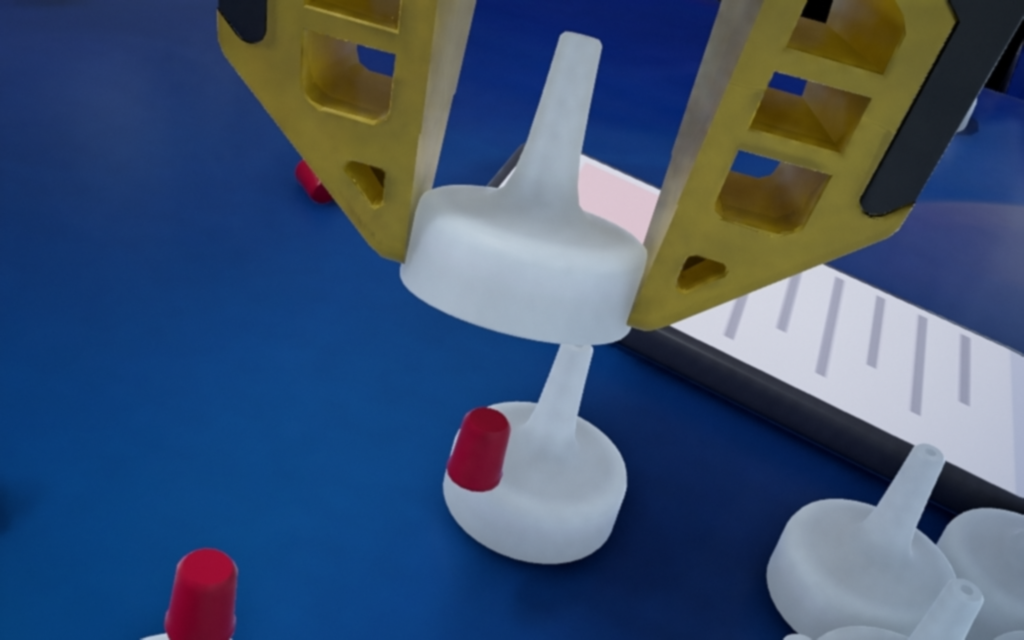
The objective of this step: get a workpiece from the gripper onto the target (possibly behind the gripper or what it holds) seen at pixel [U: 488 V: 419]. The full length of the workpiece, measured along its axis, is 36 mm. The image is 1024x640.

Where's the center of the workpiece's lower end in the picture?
[515, 298]
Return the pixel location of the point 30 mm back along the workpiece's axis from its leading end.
[570, 82]
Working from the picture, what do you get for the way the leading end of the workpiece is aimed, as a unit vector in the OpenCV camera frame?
[-0.24, 0.92, 0.30]
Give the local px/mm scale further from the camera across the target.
4.2
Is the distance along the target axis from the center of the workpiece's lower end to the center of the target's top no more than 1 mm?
No
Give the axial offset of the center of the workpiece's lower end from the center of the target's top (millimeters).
22 mm
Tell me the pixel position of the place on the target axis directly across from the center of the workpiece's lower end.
[523, 294]
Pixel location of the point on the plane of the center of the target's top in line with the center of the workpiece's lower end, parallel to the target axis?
[480, 424]
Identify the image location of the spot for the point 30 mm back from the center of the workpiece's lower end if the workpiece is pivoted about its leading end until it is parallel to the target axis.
[570, 99]
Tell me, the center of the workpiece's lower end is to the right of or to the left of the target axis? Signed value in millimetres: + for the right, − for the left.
-1
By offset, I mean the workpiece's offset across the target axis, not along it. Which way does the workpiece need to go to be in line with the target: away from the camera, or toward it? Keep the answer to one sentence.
It needs to go away from the camera.
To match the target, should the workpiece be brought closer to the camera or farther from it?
Farther
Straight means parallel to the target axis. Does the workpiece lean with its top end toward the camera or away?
away
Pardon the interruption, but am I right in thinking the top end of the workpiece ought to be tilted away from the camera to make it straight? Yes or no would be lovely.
No
